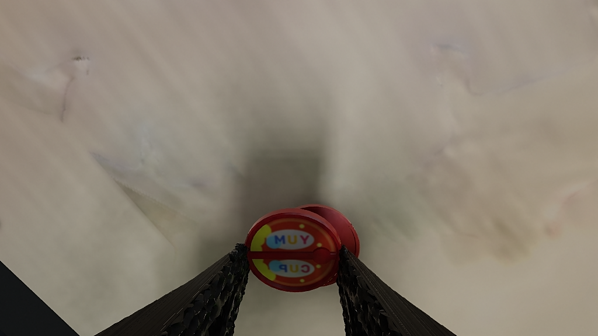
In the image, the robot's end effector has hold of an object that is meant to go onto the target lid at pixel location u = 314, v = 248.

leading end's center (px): (293, 250)
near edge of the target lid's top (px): (315, 206)
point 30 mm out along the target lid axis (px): (317, 295)
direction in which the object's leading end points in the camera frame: [0.05, -0.30, 0.95]
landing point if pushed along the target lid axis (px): (294, 242)
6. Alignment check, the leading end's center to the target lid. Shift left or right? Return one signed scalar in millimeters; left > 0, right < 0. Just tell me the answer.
-11.4
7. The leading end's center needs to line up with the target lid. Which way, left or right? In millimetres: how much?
right, 11.4 mm
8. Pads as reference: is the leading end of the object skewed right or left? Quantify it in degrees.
Can't tell exactly from this view: somewhere between 12 degrees left and 16 degrees right. A closer look or another angle would help.
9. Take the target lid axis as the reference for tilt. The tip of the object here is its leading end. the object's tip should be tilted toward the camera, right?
no
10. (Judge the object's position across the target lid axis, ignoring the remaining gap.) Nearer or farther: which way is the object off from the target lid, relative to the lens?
Nearer
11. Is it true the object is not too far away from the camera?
Yes
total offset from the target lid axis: 11.8 mm
